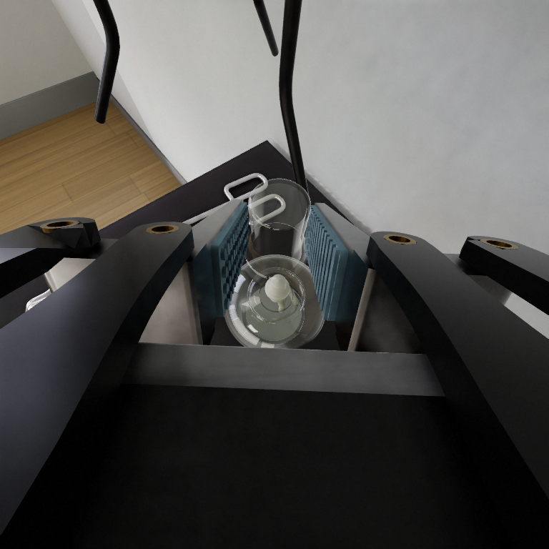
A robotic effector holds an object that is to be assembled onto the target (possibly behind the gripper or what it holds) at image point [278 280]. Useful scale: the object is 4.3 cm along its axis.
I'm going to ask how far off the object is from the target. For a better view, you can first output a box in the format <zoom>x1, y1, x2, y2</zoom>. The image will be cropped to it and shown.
<zoom>210, 190, 310, 290</zoom>
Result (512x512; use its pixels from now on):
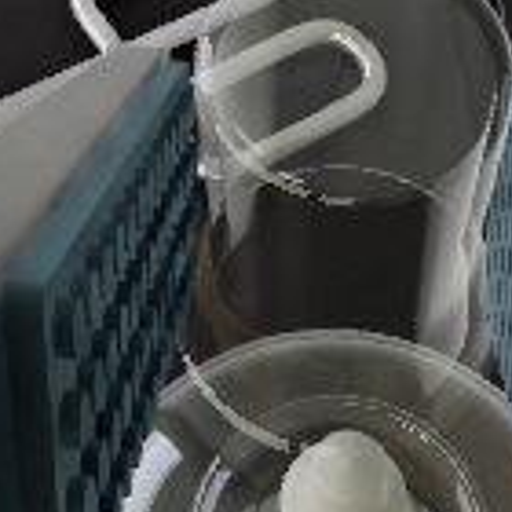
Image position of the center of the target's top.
[350, 461]
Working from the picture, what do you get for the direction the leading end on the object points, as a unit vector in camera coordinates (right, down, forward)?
[-0.02, 0.36, 0.93]
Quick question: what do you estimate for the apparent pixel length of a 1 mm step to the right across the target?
7.8
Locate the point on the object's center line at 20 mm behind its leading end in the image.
[346, 206]
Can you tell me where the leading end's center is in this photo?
[339, 308]
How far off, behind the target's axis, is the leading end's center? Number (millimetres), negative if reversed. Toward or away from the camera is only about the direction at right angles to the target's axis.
5.8
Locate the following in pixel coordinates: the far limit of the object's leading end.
[357, 169]
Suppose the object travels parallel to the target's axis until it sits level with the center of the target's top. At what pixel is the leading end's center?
[329, 416]
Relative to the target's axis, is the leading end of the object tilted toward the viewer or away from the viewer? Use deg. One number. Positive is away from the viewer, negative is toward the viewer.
-1
